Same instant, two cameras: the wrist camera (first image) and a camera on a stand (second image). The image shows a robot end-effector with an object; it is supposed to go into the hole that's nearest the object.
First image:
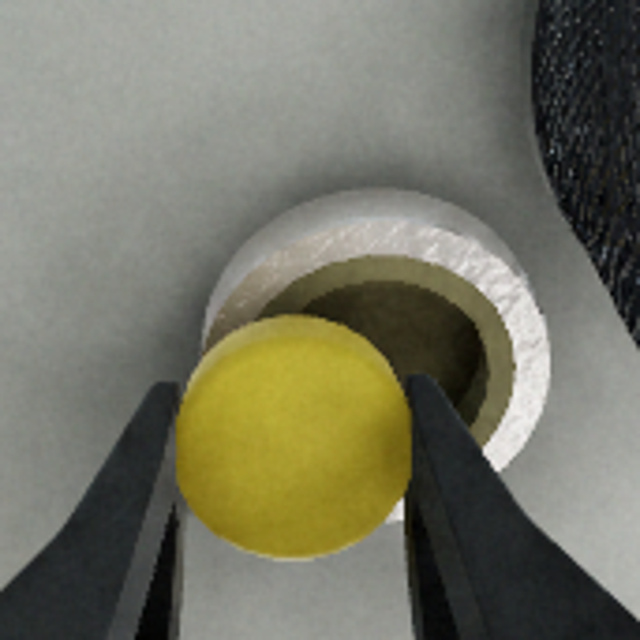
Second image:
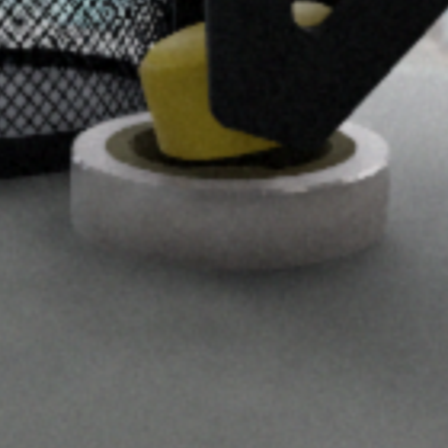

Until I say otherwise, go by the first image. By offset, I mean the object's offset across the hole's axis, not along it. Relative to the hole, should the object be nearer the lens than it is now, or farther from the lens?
Nearer
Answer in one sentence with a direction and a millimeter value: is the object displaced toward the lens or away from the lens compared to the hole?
It is displaced 1.5 mm away from the lens.
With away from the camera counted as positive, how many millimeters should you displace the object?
-1.5 mm
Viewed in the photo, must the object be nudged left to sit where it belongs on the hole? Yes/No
No
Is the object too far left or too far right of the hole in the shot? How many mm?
Left, 11.1 mm
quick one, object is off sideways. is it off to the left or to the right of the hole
to the left
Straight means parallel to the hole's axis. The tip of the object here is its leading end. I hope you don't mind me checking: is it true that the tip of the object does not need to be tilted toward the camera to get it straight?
No
